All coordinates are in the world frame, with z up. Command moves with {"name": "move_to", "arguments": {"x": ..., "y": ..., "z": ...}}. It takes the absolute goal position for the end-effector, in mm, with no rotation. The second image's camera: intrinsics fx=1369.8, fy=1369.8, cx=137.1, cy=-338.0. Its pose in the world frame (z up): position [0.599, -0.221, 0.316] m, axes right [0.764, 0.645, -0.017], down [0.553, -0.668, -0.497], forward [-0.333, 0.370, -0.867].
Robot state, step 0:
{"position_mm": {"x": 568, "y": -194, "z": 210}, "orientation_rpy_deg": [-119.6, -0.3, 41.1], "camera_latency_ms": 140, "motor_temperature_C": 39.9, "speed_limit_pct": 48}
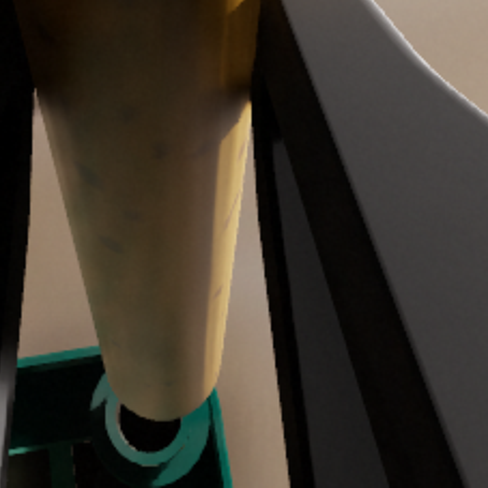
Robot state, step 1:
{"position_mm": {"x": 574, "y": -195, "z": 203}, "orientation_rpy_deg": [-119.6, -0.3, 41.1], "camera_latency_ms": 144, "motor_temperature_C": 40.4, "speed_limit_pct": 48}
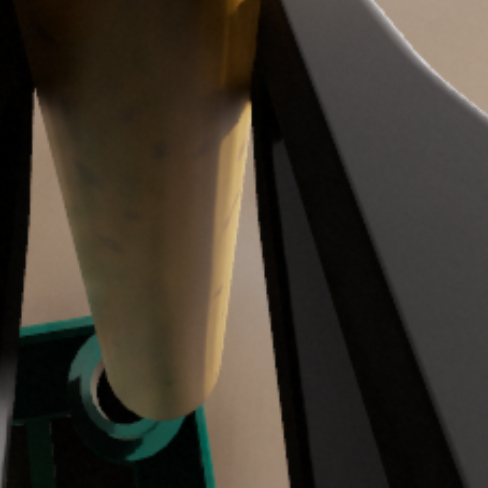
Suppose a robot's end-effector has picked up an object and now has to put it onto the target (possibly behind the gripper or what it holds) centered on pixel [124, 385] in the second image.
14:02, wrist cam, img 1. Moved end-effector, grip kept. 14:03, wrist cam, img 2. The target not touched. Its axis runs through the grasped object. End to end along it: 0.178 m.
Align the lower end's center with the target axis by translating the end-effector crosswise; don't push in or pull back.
{"name": "move_to", "arguments": {"x": 572, "y": -202, "z": 203}}
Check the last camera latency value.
144 ms
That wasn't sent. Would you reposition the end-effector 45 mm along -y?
{"name": "move_to", "arguments": {"x": 574, "y": -240, "z": 203}}
